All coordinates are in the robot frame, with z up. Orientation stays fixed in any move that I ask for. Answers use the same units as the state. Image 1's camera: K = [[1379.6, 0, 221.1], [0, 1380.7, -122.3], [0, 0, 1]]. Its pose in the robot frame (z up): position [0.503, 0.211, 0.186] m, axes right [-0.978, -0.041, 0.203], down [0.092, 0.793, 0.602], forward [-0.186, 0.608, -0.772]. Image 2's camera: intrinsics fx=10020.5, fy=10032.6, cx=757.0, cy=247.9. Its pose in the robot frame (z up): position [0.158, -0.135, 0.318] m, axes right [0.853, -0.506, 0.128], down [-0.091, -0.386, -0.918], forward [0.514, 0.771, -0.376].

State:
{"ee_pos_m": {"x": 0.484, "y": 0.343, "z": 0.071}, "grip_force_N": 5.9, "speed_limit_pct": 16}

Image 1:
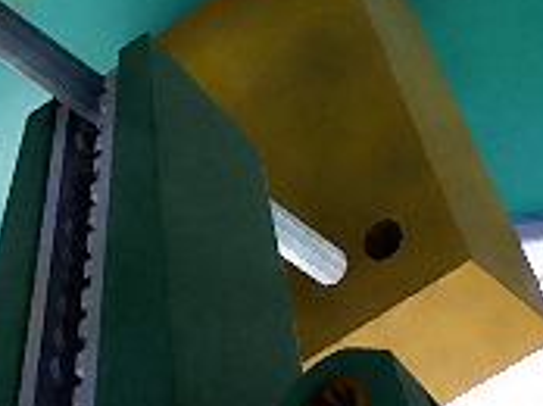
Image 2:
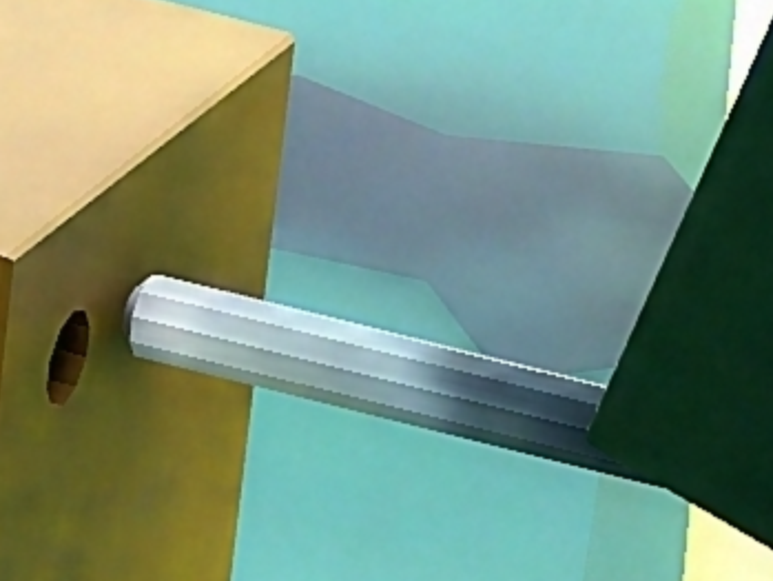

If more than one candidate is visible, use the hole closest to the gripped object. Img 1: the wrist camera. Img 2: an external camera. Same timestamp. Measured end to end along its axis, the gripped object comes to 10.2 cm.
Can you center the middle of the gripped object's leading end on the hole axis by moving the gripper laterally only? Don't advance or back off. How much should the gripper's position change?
{"x": -0.006, "y": -0.005, "z": -0.001}
